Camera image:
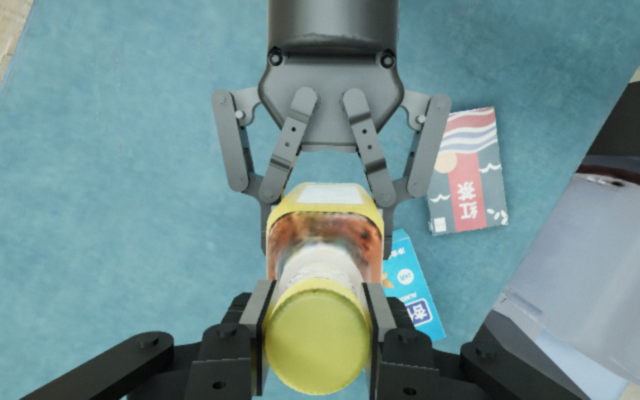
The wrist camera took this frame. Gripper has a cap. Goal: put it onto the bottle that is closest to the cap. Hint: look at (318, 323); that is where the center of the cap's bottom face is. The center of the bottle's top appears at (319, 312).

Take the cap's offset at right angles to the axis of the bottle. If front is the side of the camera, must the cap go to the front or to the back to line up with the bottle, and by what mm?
To the front, 2.5 mm.

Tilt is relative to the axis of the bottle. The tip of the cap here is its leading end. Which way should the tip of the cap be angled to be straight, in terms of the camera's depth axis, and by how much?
Toward the camera, 8°

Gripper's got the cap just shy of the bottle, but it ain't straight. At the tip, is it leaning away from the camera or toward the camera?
Away

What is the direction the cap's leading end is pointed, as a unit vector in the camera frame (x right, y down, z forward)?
[0.01, 0.01, 1.00]

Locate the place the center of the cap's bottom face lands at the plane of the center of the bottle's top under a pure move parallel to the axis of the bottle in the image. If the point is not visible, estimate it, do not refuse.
(318, 319)

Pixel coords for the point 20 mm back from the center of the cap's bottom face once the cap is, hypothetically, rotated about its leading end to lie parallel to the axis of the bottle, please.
(315, 351)
